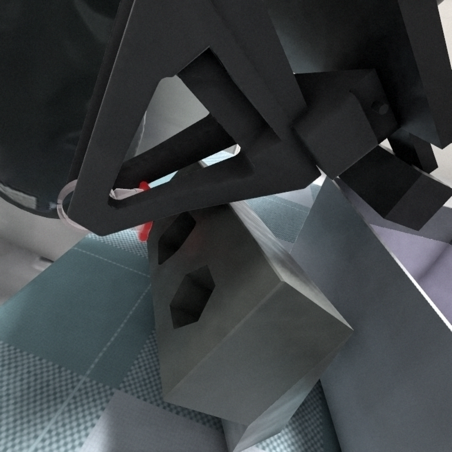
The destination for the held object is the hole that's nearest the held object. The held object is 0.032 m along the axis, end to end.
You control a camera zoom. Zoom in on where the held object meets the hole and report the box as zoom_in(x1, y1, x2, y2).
zoom_in(20, 90, 250, 320)
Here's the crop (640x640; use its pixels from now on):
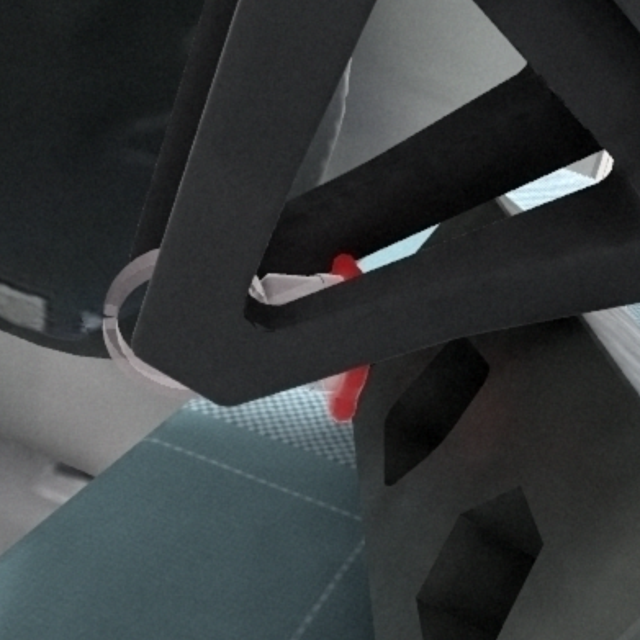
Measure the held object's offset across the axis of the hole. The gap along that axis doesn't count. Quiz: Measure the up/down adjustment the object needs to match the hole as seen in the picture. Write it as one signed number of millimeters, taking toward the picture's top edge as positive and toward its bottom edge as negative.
-2.7 mm
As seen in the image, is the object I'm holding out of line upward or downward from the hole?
upward
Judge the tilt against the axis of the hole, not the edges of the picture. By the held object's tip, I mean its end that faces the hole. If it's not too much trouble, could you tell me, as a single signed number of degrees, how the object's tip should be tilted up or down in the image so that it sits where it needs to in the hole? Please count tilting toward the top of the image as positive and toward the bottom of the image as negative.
-29°
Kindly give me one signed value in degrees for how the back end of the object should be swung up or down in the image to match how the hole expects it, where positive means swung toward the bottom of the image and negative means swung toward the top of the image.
-29°
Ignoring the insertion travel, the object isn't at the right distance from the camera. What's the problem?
It's too far from the camera.
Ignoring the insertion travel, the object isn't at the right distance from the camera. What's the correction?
Bring it closer to the camera.
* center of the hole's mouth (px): [430, 405]
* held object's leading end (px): [357, 335]
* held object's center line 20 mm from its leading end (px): [207, 323]
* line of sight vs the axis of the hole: 67 degrees
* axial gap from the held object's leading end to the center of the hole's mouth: 12.4 mm
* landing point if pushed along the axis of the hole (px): [424, 379]
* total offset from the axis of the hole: 7.8 mm
